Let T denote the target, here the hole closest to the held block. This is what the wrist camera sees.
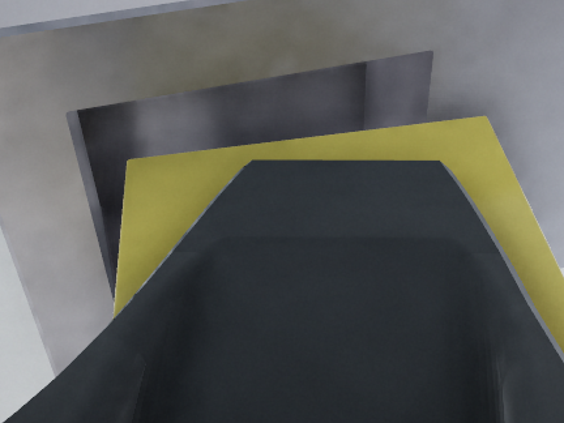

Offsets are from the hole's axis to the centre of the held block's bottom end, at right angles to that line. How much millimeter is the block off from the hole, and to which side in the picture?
4 mm to the right

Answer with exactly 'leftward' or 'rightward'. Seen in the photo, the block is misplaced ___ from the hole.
rightward

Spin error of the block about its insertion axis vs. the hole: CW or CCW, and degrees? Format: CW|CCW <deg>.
CCW 2

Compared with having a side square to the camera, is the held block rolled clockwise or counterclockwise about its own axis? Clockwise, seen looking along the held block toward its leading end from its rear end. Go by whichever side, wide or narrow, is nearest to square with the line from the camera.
Clockwise

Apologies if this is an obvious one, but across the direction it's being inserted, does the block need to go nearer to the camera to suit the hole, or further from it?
nearer

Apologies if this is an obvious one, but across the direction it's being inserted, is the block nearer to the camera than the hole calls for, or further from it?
further

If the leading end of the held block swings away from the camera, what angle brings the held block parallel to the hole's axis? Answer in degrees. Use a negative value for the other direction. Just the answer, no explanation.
-14

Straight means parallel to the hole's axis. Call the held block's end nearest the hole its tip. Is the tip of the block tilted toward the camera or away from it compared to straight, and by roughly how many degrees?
Away from the camera, 14°

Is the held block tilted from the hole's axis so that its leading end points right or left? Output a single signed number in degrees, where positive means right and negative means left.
+6

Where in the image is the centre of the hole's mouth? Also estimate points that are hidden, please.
(265, 204)

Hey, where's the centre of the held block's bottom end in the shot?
(323, 273)

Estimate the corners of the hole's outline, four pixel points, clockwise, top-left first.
(64, 112), (433, 49), (410, 270), (122, 335)

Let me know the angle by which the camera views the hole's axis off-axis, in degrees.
49 degrees

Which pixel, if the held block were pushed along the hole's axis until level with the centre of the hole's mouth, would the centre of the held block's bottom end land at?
(303, 214)

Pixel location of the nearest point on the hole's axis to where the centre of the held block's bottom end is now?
(284, 264)
